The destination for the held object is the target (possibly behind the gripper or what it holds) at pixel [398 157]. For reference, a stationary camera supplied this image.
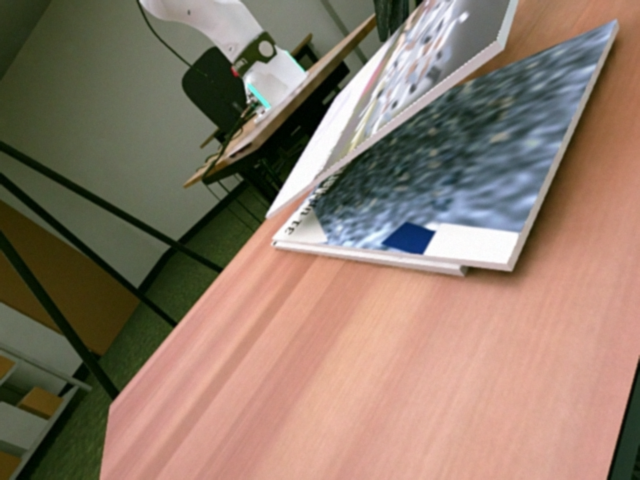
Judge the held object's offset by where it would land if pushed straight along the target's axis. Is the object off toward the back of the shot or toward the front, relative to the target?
Toward the back

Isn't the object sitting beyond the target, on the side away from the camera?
Yes

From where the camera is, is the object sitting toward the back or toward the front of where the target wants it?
back

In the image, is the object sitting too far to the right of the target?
Yes

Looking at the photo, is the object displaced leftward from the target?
No

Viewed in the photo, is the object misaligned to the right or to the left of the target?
Right

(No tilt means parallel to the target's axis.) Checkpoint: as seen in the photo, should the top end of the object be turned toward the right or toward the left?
right

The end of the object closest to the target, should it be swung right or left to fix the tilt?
It should be swung left.
